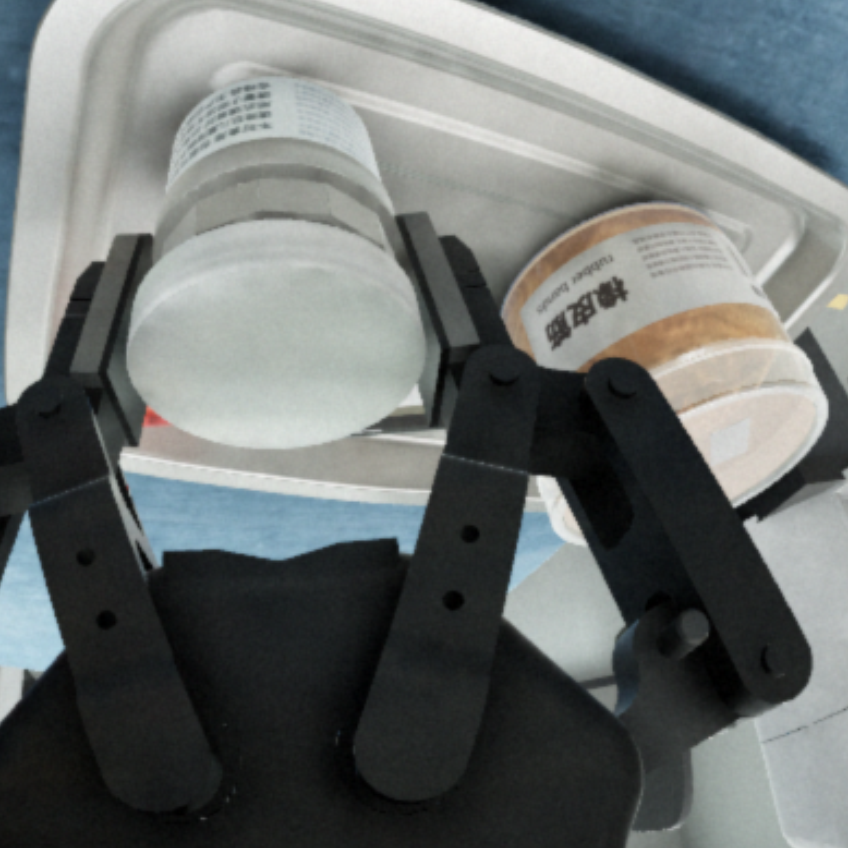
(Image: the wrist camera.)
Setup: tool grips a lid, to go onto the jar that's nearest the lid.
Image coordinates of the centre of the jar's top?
[279, 304]
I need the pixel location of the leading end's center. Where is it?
[275, 326]
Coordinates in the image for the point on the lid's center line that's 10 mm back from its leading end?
[276, 370]
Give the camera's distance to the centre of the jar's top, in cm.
13.2 cm
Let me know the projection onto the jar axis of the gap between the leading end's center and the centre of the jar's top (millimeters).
5 mm
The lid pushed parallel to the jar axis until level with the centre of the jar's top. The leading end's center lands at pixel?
[274, 305]
